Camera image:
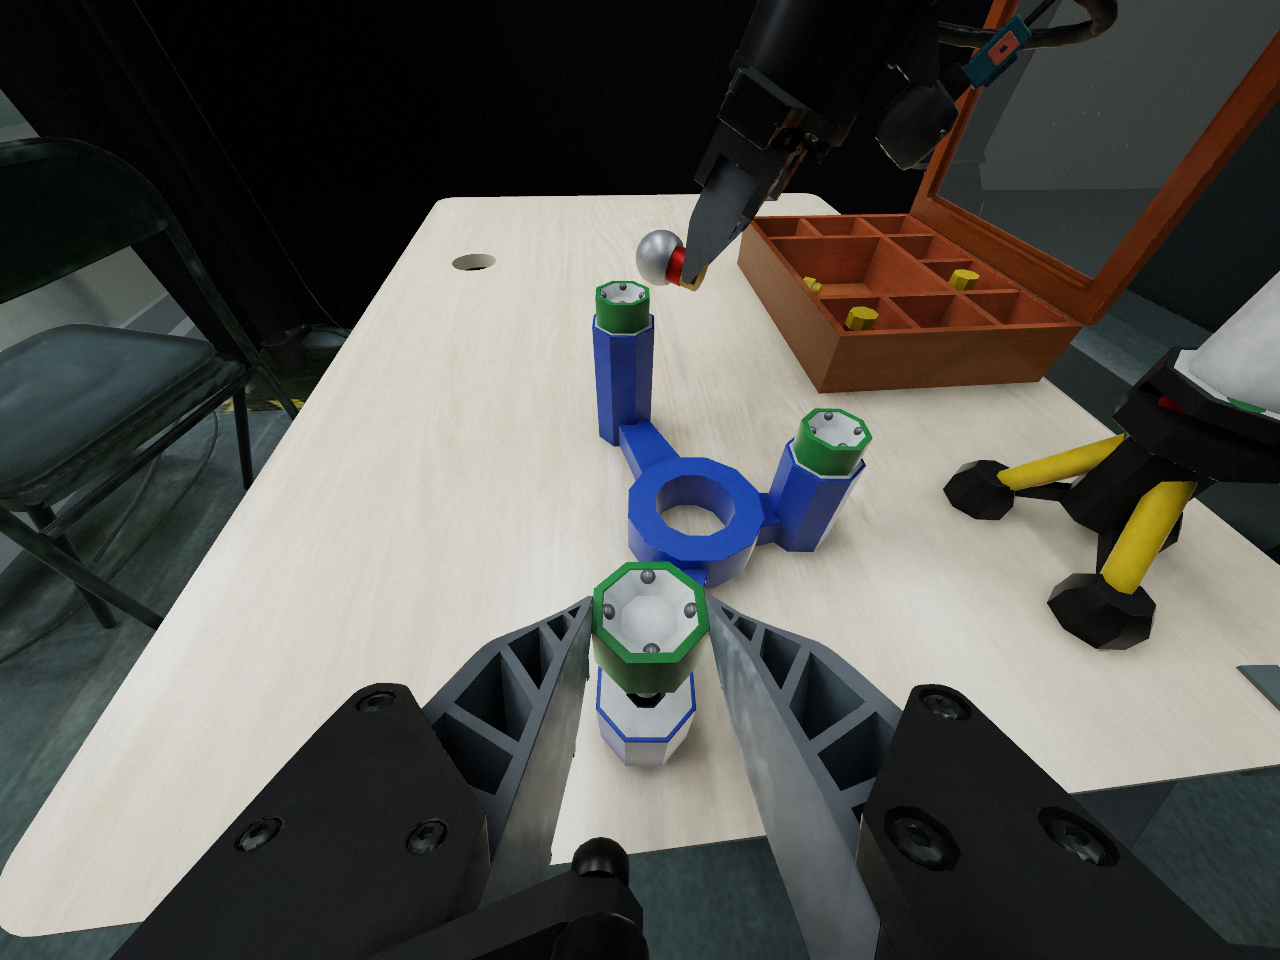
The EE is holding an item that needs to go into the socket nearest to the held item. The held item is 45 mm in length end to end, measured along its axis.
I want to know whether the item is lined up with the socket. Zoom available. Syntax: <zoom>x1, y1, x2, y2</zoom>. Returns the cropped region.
<zoom>560, 610, 730, 780</zoom>
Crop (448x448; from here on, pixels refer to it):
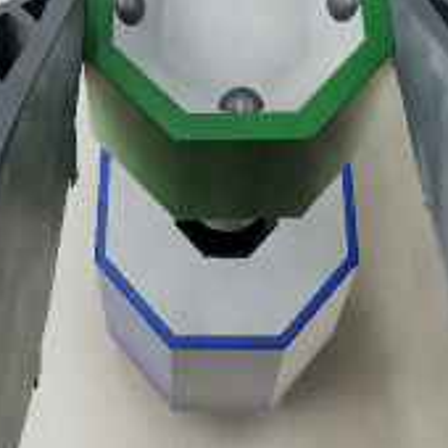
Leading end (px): [226, 192]
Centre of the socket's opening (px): [226, 202]
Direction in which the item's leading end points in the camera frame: [-0.01, 0.74, 0.67]
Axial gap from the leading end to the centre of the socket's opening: 19 mm
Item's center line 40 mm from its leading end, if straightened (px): [237, 55]
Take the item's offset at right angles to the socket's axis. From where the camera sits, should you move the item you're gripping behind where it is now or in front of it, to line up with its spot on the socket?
Behind
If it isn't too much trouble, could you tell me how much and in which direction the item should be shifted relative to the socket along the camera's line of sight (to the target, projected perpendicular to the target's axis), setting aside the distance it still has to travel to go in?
5 mm away from the camera
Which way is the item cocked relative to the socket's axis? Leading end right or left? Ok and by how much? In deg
Right, 1°
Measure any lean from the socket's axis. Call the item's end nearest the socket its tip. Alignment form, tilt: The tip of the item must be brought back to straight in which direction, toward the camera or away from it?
The tip must be brought back 5° away from the camera.
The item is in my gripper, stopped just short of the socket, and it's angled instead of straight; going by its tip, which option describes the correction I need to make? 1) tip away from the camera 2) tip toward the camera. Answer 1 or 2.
1
